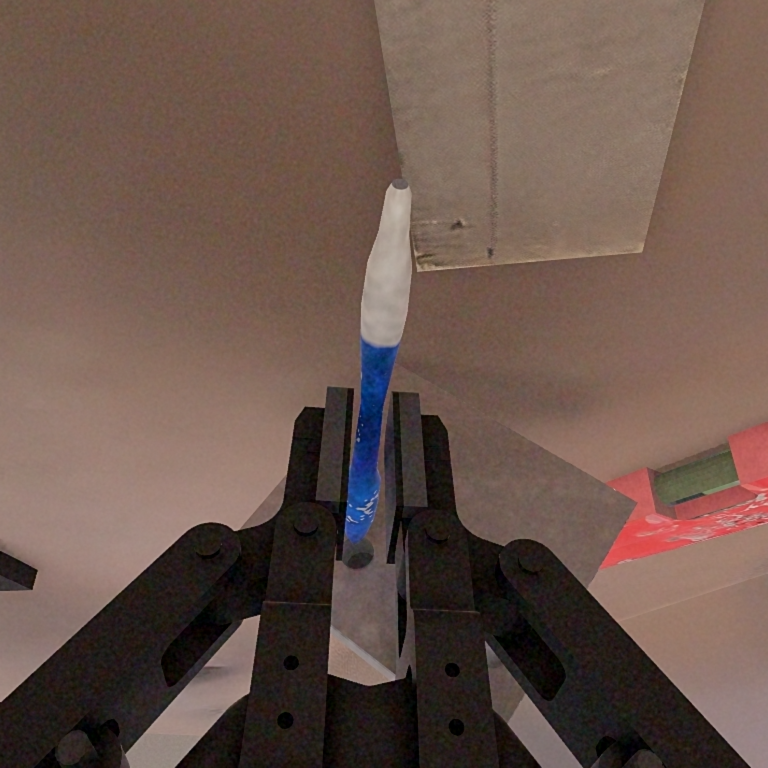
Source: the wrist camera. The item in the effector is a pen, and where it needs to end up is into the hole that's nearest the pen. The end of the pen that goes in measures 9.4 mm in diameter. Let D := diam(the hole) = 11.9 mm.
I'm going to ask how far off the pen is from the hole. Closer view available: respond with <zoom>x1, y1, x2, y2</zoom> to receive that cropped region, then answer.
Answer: <zoom>320, 500, 420, 600</zoom>
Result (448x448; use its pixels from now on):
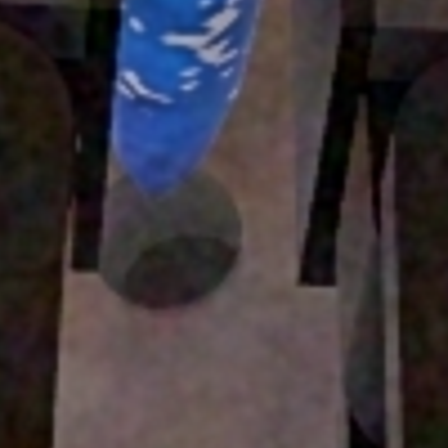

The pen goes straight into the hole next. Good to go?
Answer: No. Tilt the pen's rear end 10° left, pivoting on its leading end. Then slide it straight in.

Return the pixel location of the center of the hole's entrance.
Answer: (165, 234)

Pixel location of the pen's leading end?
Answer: (153, 192)

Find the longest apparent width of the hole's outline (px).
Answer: 154 px

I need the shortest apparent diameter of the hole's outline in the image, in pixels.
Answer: 146 px

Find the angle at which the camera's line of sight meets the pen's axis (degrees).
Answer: 23°

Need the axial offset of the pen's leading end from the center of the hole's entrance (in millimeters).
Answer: 7.7 mm

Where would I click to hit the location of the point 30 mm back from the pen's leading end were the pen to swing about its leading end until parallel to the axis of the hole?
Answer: (107, 48)

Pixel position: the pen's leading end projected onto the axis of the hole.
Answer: (155, 202)

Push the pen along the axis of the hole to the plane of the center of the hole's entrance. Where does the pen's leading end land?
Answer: (164, 224)
